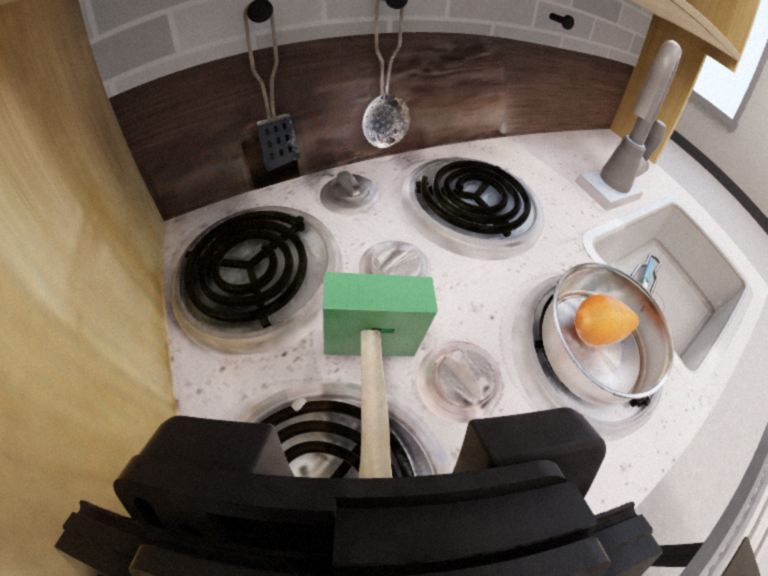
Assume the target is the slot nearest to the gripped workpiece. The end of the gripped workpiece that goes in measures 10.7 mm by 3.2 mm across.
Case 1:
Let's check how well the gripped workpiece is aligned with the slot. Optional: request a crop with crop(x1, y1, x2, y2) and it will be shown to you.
crop(330, 310, 430, 410)
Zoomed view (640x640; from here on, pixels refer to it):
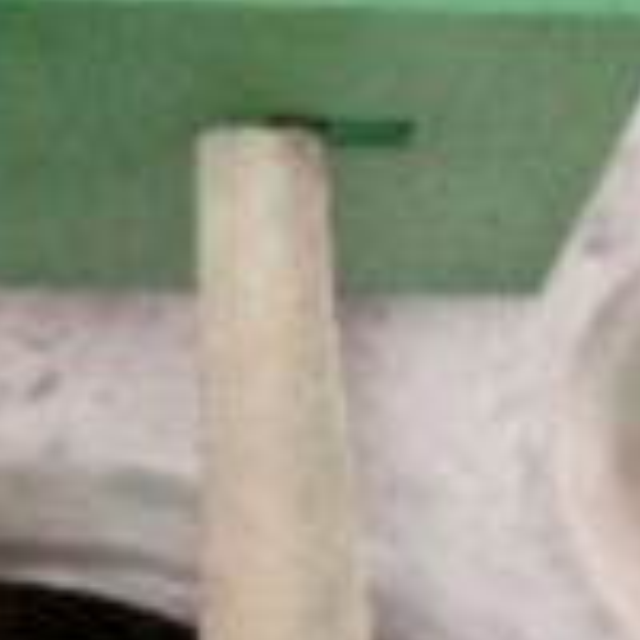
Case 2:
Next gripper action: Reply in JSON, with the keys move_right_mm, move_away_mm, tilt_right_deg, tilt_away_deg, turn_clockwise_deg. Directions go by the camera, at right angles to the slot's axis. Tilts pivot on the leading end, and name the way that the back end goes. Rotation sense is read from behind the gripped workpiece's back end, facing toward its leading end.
{"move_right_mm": 6.6, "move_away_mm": 0.8, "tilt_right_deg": 1, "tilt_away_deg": 1, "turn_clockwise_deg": 10}
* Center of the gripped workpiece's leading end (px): (258, 137)
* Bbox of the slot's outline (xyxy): [259, 116, 416, 149]
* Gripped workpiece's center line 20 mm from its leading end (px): (263, 356)
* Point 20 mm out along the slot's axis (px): (349, 352)
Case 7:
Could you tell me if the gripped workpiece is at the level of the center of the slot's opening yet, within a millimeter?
Yes
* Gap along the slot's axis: 0 mm
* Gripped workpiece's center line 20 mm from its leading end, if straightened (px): (266, 357)
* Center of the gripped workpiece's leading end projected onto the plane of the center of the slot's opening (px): (258, 132)
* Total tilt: 1°
